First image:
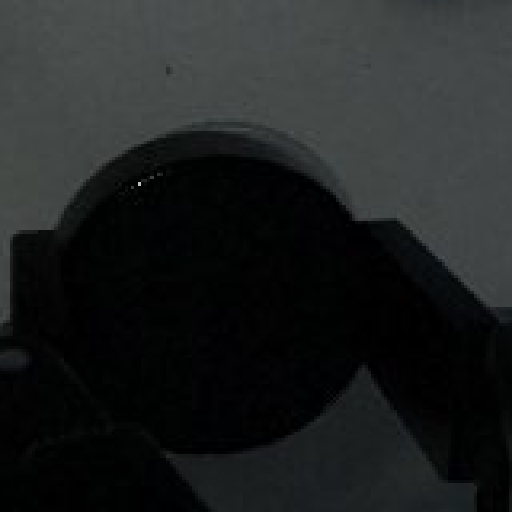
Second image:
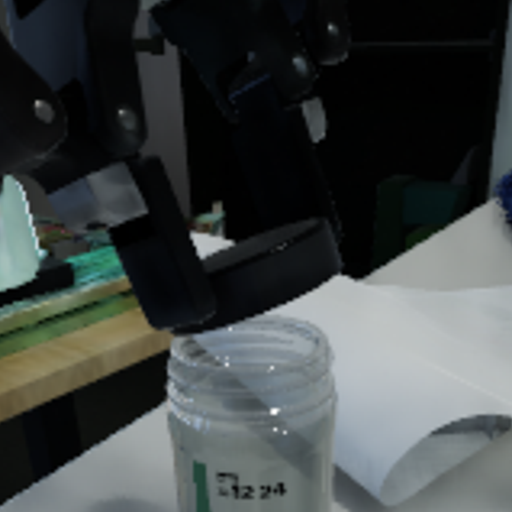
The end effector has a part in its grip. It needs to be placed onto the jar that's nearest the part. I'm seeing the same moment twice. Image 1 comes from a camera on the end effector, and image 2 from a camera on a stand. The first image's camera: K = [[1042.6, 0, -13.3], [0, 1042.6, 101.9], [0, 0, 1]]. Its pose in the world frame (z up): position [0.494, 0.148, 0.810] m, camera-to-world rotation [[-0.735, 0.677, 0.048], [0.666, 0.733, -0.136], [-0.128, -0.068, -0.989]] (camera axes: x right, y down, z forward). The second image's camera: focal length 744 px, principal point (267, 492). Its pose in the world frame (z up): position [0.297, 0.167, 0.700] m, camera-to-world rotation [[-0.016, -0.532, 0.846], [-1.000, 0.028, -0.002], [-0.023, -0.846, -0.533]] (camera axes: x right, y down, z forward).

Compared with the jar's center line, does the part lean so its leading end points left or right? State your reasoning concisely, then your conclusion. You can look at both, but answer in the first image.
Leading end at (198, 277)
10 mm back along its center line: (211, 305)
If it were straight, that would be at (203, 284)
The difference has a component of 8.0 px right
At about 6.68 px/mm, that's 8.0 / 6.68 = 1.2 mm
Its rear end leans asin(1.2 / 10) = 7° that way, so its leading end points left
=> left

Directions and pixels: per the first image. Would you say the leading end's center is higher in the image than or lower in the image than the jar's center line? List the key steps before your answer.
Leading end at (198, 277), jar at (232, 254)
Gap along the axis ≈ 8.8 mm
Pushed straight on, it lands at (194, 272)
Its miss has a component of 18.8 px down in the image
Scale that way ≈ 5.93 px/mm
Offset = 18.8 / 5.93 = 3.2 mm
=> lower

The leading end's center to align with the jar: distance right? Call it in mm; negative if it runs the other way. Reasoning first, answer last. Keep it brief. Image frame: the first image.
Leading end at (198, 277), jar at (232, 254)
Gap along the axis ≈ 8.8 mm
Pushed straight on, it lands at (194, 272)
Its miss has a component of 37.9 px left
Scale that way ≈ 6.0 px/mm
Offset = 37.9 / 6.0 = 6.3 mm
=> +6.3

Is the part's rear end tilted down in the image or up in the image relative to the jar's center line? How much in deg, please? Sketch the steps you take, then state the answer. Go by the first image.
Leading end at (198, 277)
10 mm back along its center line: (211, 305)
If it were straight, that would be at (203, 284)
The difference has a component of 21.7 px down in the image
At about 6.62 px/mm, that's 21.7 / 6.62 = 3.3 mm
Its rear end leans asin(3.3 / 10) = 19° that way, so its leading end points up in the image
=> 19 deg down
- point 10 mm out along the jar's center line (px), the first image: (238, 258)
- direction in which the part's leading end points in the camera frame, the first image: [0.00, -0.26, 0.96]
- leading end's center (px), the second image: (255, 298)
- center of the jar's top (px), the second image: (249, 339)
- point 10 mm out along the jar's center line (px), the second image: (247, 302)
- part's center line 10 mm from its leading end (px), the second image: (242, 262)
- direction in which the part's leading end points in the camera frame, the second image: [0.35, 0.85, 0.39]
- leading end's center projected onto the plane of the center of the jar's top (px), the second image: (256, 330)
